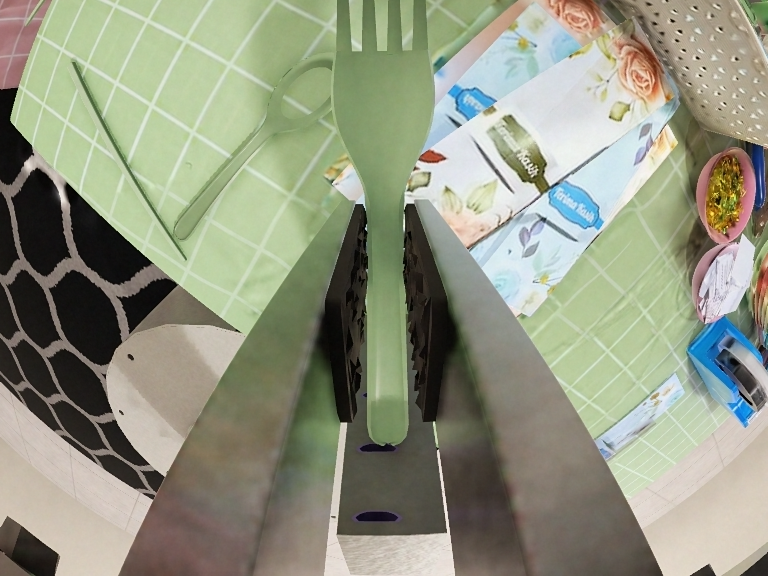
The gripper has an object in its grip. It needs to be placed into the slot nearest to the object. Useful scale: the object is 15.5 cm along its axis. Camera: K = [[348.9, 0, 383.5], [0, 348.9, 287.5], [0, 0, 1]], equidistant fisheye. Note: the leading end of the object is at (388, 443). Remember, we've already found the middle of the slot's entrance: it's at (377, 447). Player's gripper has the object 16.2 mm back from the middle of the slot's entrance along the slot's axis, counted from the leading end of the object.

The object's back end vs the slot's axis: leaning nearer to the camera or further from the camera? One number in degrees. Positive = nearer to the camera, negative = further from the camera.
+0.9
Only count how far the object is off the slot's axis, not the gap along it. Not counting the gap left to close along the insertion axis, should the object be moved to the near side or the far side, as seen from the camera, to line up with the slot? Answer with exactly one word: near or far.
far
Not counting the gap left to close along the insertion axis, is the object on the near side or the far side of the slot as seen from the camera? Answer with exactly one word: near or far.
near
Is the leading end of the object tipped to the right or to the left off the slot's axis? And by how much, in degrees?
0.2° left
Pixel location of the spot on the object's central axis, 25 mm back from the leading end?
(387, 401)
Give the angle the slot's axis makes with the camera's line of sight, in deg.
36.5
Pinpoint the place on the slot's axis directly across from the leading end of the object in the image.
(376, 424)
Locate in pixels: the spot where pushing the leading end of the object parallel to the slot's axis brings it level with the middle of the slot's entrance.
(388, 465)
